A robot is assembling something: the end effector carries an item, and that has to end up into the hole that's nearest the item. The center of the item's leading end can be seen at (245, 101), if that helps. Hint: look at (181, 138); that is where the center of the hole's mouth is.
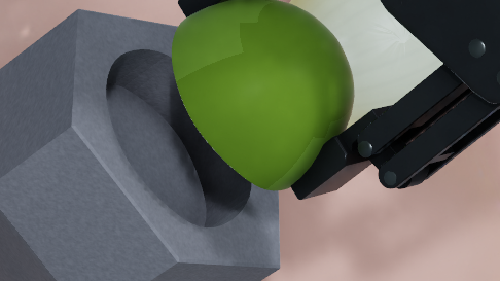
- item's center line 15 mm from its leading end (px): (286, 72)
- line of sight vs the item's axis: 60 degrees
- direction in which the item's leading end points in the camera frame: [-0.69, 0.50, 0.52]
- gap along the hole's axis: 24 mm
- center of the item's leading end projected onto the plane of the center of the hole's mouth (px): (180, 148)

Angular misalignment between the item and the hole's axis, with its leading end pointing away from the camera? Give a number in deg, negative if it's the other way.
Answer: +1

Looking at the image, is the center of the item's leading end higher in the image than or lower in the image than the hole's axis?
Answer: lower

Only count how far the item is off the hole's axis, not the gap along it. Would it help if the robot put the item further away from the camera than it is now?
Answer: Yes

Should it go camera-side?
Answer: No.
